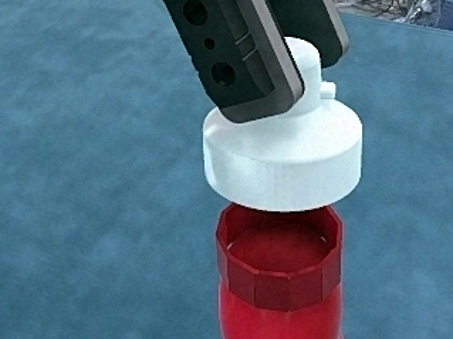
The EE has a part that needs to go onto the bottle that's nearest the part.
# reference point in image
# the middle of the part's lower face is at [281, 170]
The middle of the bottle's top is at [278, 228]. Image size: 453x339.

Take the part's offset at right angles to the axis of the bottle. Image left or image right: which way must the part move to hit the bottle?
Image left
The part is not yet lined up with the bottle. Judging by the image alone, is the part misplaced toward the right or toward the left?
Toward the right
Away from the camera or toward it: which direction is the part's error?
Away from the camera.
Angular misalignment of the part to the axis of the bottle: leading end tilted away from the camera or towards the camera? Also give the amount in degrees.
towards, 9°
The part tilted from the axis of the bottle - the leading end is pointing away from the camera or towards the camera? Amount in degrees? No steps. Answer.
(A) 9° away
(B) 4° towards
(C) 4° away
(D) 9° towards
D
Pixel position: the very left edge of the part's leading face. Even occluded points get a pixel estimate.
[205, 169]
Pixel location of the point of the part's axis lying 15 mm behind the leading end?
[281, 120]
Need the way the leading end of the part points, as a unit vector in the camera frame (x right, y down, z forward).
[0.05, 0.94, 0.35]
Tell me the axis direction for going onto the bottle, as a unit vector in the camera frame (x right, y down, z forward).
[0.08, 0.87, 0.49]
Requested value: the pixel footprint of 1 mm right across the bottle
3.5
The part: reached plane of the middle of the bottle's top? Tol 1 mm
no
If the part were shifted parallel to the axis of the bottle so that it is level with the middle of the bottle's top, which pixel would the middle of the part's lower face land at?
[283, 224]
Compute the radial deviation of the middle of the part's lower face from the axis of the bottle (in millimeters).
2 mm
